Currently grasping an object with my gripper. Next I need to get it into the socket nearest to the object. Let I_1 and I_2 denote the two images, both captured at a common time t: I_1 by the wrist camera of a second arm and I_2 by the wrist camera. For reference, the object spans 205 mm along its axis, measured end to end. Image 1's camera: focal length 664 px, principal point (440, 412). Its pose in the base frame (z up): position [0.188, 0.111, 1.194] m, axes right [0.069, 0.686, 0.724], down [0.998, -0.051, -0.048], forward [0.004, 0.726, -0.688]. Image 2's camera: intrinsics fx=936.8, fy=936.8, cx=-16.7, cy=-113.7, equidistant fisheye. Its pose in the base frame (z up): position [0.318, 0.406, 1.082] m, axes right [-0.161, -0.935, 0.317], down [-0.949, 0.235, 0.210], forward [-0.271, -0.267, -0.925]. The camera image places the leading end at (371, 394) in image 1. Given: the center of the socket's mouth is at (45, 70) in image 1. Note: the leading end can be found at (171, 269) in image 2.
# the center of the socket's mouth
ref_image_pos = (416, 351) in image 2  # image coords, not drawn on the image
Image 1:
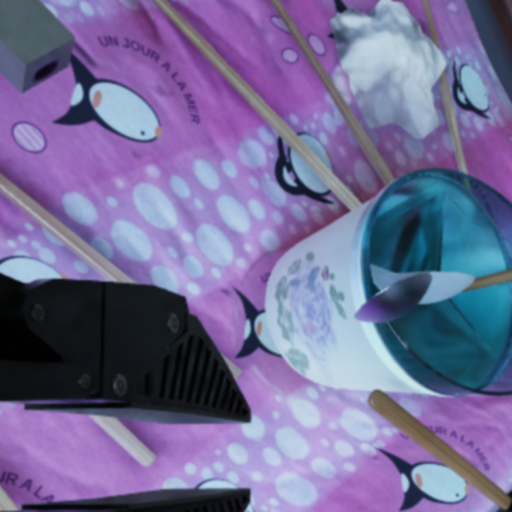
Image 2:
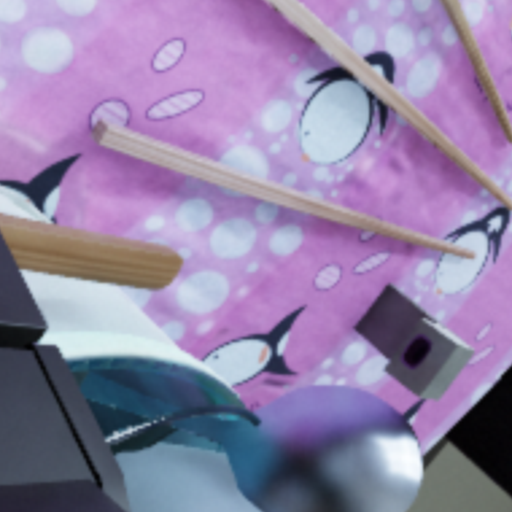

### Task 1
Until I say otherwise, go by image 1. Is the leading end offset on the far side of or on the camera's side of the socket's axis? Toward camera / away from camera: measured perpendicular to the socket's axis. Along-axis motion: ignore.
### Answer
camera's side
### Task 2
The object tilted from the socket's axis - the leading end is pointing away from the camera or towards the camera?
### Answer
towards
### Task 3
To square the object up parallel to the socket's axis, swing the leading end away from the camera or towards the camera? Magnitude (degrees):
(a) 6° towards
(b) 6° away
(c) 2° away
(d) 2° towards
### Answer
b
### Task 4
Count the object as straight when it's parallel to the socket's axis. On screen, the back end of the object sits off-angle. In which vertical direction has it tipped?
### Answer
Up
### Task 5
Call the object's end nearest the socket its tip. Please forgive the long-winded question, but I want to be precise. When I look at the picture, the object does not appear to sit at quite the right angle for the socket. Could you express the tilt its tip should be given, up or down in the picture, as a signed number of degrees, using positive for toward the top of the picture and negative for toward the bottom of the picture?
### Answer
+5°
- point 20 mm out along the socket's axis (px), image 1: (85, 110)
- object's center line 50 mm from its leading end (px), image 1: (438, 449)
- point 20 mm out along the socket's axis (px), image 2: (401, 347)
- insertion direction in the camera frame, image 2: [0.66, 0.49, 0.58]
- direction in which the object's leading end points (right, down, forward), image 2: [0.75, 0.39, 0.54]
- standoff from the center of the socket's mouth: 198.0 mm
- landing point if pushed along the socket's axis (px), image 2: (421, 351)
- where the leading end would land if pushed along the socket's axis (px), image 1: (44, 69)
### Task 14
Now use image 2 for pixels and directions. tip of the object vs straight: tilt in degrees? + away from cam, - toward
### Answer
-5°
